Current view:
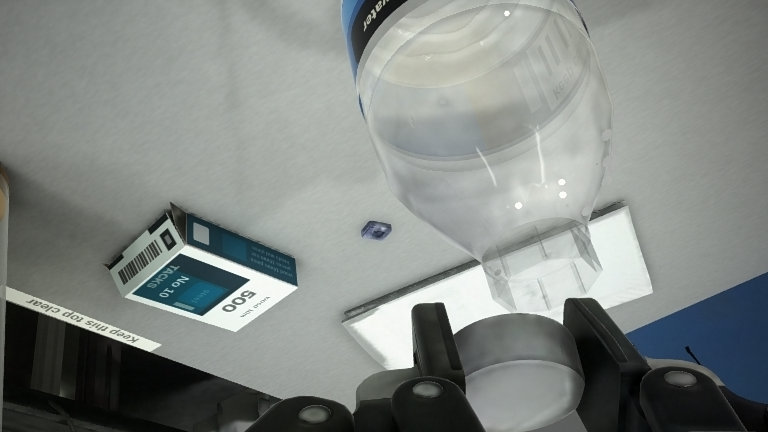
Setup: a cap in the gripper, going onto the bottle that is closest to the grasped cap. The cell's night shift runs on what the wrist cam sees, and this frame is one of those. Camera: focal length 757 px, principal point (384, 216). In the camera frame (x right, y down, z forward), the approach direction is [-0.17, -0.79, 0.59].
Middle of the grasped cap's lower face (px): (506, 351)
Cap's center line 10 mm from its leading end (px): (514, 392)
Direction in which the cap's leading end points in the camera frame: [-0.05, -0.71, 0.70]
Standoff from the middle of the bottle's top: 9 mm
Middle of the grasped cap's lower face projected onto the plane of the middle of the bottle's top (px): (495, 315)
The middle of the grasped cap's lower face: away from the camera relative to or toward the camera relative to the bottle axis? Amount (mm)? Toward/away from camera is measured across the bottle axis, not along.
Away, 7 mm
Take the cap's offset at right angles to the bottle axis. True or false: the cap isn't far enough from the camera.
False
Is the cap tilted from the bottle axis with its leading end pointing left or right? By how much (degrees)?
Right, 5°
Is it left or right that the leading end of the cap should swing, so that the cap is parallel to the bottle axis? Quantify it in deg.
Left, 5°
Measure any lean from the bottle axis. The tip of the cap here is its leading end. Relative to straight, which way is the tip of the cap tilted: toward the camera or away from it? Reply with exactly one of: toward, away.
away
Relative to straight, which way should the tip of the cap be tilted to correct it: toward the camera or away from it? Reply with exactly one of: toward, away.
toward
